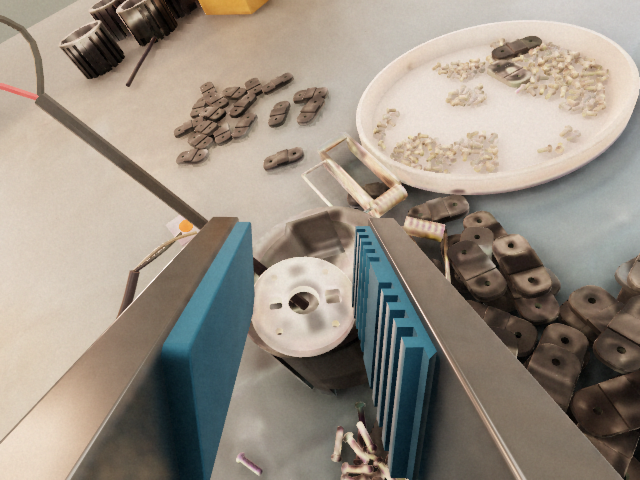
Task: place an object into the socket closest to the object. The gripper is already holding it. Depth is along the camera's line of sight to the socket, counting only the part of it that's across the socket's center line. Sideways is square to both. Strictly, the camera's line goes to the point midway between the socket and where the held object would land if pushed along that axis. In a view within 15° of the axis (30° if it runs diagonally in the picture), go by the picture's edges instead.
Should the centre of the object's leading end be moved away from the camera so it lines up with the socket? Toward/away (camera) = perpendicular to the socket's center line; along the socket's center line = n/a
Yes

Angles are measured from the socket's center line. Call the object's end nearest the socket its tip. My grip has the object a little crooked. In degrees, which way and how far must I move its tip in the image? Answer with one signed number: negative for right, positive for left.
-17°

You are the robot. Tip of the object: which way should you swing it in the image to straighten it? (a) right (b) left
a
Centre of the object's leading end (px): [303, 305]
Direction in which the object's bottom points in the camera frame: [-0.03, 0.62, 0.79]
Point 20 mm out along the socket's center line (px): [286, 230]
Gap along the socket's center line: 9.4 mm
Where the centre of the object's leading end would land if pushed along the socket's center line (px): [315, 321]
